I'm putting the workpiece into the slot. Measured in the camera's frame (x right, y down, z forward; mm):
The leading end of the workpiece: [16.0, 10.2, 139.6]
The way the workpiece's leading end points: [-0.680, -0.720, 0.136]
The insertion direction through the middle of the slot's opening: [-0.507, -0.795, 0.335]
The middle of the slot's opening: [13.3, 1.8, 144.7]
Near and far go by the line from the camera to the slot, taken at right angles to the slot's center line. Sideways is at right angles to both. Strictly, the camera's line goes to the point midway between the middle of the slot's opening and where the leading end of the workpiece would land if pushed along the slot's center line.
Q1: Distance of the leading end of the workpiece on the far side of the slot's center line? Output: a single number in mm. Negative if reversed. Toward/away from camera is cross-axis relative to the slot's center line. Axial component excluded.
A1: -2.0

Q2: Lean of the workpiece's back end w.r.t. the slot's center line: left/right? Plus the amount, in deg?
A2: 10° right

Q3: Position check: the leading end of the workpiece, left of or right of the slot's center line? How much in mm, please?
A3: 2.1 mm left

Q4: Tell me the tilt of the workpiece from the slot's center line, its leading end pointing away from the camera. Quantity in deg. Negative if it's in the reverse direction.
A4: -12
